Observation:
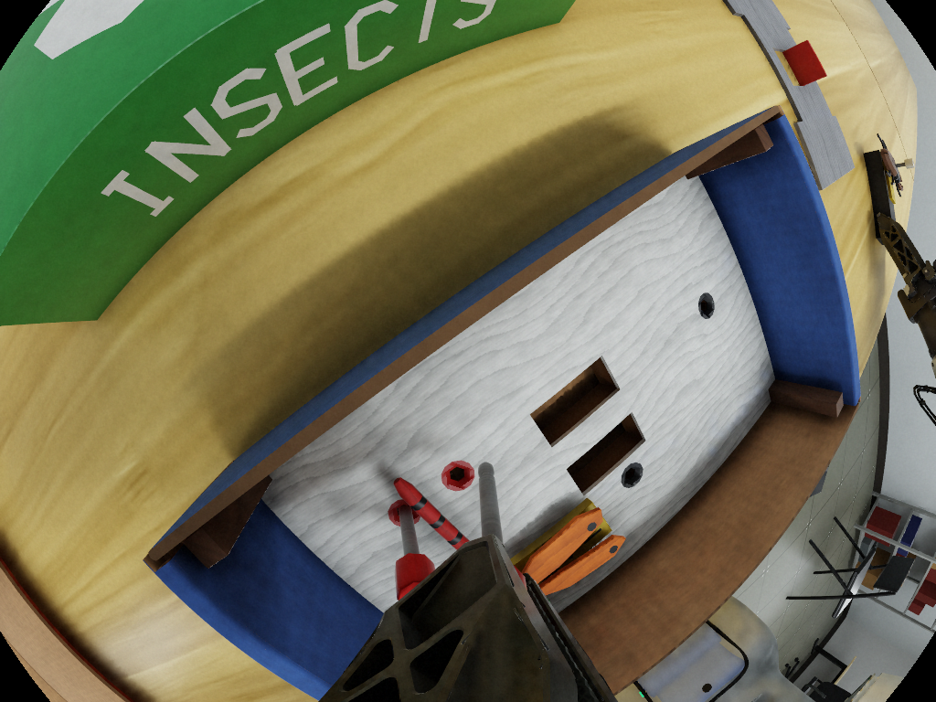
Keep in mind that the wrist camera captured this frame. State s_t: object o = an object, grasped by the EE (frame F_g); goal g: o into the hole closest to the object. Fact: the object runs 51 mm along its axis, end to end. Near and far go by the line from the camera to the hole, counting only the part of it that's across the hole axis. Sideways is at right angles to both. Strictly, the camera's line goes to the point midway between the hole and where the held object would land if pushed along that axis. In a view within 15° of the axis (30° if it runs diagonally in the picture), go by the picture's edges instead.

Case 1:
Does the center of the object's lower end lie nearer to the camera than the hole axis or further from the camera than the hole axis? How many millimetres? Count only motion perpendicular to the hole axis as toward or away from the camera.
5.8 mm nearer
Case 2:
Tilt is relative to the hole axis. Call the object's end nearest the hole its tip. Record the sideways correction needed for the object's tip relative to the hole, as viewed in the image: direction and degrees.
Left, 14°
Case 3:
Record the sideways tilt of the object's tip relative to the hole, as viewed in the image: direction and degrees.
Right, 14°
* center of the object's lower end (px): (485, 464)
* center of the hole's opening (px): (458, 476)
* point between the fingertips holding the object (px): (502, 562)
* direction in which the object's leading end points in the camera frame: [-0.01, -0.23, 0.97]
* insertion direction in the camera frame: [-0.22, -0.09, 0.97]
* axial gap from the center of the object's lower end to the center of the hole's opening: 13.2 mm
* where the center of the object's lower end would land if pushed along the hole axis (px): (473, 447)
